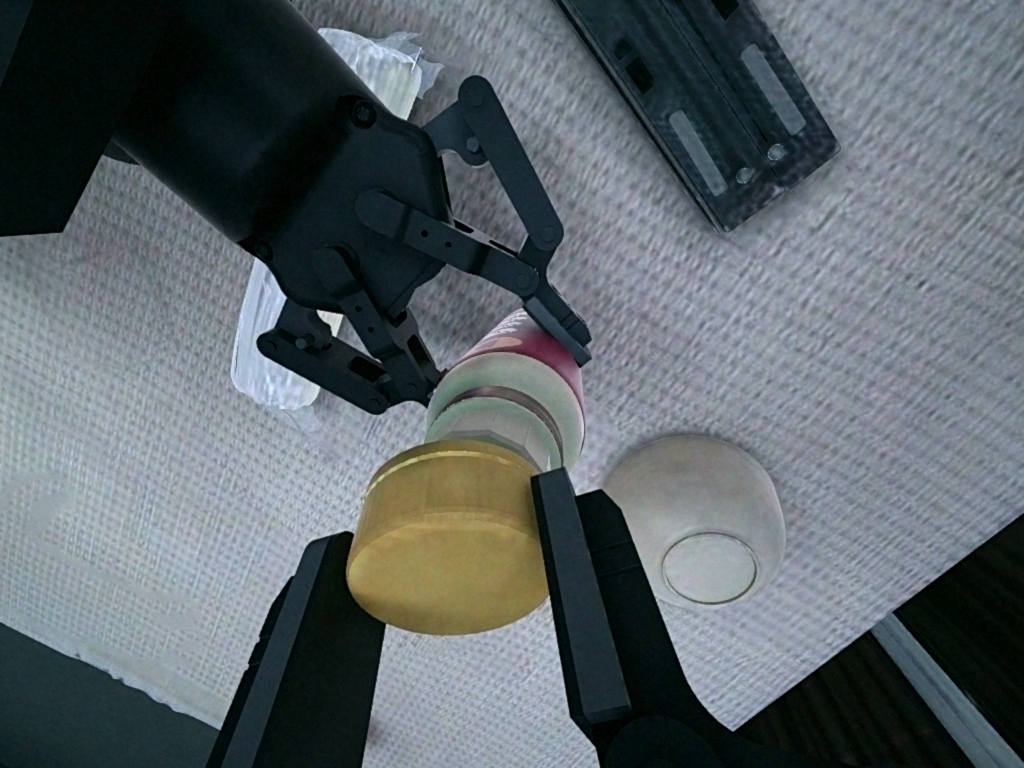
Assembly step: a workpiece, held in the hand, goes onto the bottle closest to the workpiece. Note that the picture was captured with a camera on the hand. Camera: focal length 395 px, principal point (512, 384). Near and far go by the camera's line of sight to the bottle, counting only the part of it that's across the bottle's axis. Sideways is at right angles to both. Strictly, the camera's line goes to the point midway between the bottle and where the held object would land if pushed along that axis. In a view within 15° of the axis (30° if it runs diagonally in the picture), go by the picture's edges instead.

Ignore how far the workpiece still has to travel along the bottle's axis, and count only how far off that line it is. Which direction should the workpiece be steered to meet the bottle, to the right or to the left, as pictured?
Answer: It should be steered to the right.
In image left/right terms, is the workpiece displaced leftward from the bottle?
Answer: Yes
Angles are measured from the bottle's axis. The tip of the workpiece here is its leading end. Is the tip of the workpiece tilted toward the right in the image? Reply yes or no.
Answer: no
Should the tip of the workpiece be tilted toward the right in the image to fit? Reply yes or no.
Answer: yes
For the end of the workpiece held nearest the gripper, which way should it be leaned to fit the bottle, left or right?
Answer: left
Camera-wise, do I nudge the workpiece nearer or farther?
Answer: farther
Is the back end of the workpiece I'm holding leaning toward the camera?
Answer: No.
